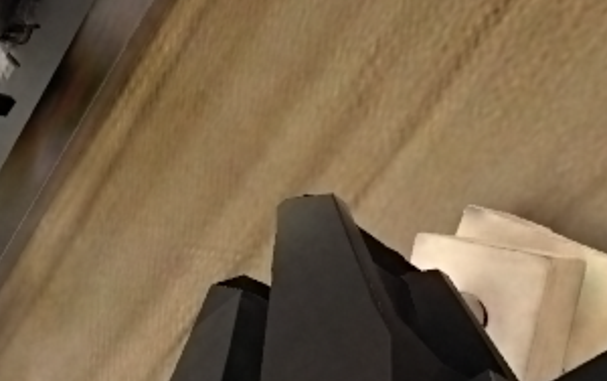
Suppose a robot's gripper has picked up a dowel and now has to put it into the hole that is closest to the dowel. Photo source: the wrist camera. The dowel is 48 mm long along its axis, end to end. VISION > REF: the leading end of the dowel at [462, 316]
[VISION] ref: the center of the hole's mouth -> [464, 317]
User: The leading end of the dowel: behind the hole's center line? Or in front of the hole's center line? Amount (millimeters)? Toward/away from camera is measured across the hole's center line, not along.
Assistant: 0.4 mm in front

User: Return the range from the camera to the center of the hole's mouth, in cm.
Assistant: 13.0 cm

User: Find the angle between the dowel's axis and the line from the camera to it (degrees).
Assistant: 25

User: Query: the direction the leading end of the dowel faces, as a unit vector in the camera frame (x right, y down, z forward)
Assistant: [0.52, 0.05, 0.86]

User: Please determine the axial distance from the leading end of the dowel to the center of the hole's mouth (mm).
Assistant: 1.6

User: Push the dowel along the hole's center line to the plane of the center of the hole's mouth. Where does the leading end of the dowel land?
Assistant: [466, 316]

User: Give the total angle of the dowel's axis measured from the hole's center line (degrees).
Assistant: 4
